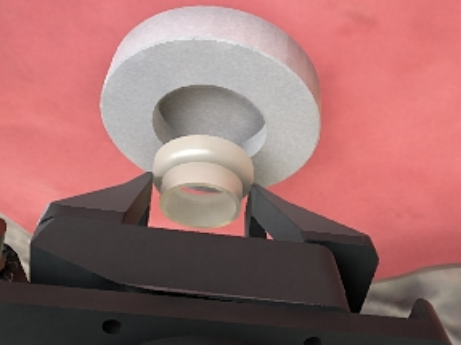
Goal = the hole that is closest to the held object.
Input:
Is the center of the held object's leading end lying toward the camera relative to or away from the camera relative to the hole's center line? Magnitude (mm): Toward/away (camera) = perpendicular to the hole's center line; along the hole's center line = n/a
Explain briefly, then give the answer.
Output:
Leading end at (203, 168), hole at (209, 128)
Gap along the axis ≈ 8.7 mm
Pushed straight in, it lands at (206, 151)
Its miss has a component of 22.8 px away from the camera
Scale that way ≈ 1.75 px/mm
Offset = 22.8 / 1.75 = 13.0 mm
Final answer: Away, 13.0 mm
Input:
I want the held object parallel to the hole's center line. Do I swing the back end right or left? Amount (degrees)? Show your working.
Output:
Leading end at (203, 168)
10 mm back along its center line: (201, 189)
If it were straight, that would be at (199, 188)
The difference has a component of 2.0 px right
At about 2.7 px/mm, that's 2.0 / 2.7 = 0.7 mm
Its back end leans asin(0.7 / 10) = 4° that way, so its leading end points left
Final answer: Left, 4°
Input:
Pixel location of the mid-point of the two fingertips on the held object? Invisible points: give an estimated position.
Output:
(200, 192)
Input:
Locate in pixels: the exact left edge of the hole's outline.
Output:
(151, 117)
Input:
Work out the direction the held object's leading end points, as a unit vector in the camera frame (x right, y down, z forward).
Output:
[0.04, -0.82, 0.58]
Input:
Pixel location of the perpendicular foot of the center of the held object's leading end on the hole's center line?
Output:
(205, 145)
